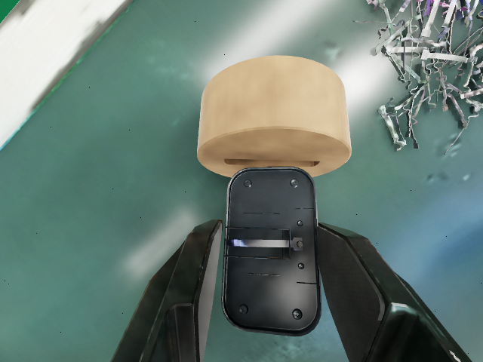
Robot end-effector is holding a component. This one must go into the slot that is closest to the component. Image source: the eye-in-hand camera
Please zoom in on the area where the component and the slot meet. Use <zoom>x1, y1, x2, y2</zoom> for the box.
<zoom>100, 102, 360, 362</zoom>
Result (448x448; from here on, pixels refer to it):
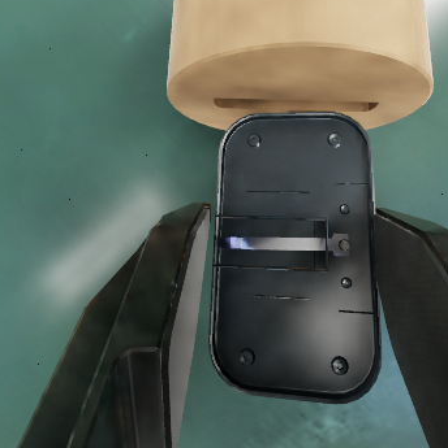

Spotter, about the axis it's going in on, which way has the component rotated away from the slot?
Counterclockwise

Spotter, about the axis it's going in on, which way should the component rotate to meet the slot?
Clockwise
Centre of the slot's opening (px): (294, 105)
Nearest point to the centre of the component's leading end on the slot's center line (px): (294, 112)
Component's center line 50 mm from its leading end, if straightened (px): (294, 307)
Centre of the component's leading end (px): (293, 114)

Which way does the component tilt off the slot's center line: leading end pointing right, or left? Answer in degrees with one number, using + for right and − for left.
1
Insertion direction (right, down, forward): [0.03, -0.97, 0.26]
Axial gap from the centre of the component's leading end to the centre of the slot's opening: 0.0021 m

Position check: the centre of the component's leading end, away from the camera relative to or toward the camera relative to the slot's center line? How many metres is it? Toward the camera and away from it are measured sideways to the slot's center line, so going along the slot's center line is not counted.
Away, 0.0016 m

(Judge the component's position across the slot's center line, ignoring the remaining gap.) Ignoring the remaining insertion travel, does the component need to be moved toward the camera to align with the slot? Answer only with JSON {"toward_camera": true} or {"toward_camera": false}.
{"toward_camera": true}
